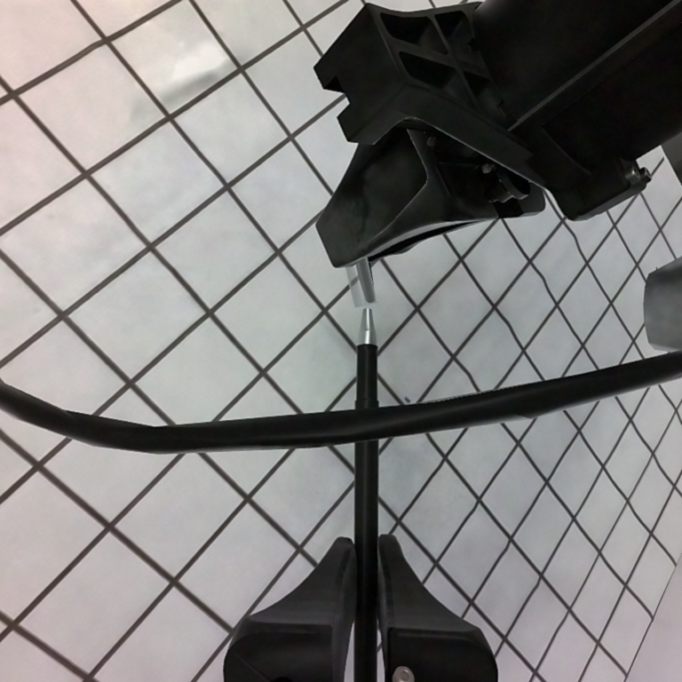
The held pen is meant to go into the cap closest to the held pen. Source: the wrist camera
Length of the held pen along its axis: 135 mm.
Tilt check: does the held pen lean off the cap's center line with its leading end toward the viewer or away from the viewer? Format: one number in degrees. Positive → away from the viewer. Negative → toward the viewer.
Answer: 20

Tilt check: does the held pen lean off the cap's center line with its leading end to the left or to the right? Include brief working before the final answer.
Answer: Leading end at (367, 309)
50 mm back along its center line: (366, 436)
If it were straight, that would be at (395, 429)
The difference has a component of 28.2 px to the left
At about 2.57 px/mm, that's 28.2 / 2.57 = 11.0 mm
Its tail end leans asin(11.0 / 50) = 13° that way, so its leading end points to the right
So: Right

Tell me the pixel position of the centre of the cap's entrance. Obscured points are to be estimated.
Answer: (365, 305)

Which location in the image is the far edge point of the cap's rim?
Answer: (365, 305)

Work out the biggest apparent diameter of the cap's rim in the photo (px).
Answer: 22 px

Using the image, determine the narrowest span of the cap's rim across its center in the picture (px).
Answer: 0 px

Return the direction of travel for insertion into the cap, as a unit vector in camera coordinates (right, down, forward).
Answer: [-0.23, -0.97, -0.07]

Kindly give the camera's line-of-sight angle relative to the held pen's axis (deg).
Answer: 72°

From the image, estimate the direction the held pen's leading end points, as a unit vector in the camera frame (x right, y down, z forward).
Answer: [0.02, -0.97, 0.25]

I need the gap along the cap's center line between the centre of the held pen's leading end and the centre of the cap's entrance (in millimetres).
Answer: 1.6 mm

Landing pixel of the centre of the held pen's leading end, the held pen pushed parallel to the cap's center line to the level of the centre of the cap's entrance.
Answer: (366, 305)
